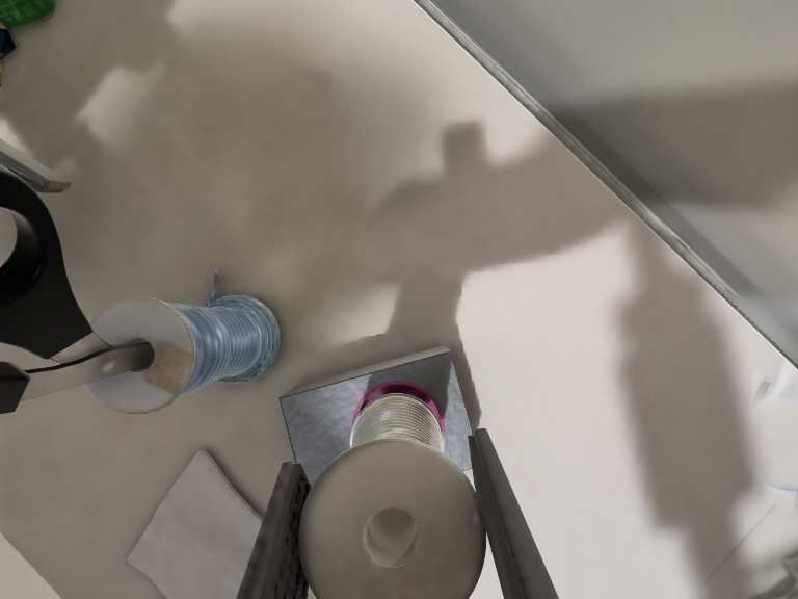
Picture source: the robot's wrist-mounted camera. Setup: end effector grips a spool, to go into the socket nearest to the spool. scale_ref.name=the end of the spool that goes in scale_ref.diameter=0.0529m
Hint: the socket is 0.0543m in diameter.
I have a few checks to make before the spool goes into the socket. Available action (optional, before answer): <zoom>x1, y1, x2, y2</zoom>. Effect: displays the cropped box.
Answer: <zoom>230, 269, 560, 599</zoom>
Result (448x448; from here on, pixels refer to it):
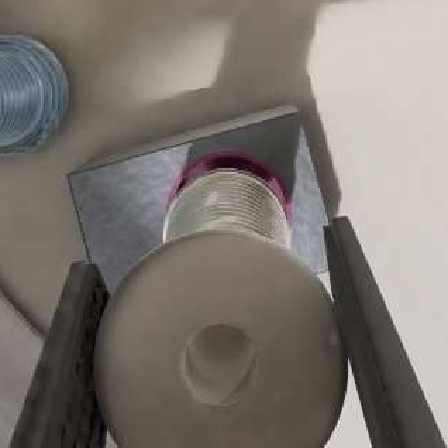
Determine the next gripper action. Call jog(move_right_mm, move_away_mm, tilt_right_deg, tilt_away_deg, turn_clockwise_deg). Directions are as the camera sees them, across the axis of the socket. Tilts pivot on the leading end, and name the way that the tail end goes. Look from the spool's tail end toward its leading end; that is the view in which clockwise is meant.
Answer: jog(0.6, 0.5, 0, 5, 0)
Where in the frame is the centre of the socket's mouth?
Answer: [228, 214]
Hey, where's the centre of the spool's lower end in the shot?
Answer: [227, 233]
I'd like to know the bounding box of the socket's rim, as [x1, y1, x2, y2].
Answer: [171, 156, 286, 273]
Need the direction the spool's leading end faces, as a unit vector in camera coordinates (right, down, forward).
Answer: [0.01, 0.12, 0.99]
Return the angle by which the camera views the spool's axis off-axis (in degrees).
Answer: 14
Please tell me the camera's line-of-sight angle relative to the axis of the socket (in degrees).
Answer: 17
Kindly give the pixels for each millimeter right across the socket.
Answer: 2.1
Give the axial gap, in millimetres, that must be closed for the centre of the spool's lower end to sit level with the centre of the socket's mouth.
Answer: 27.0 mm
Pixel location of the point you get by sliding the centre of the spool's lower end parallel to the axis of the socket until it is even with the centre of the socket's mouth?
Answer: [227, 213]
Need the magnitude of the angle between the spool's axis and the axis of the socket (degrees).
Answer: 5
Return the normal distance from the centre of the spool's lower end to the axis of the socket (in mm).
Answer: 0.8
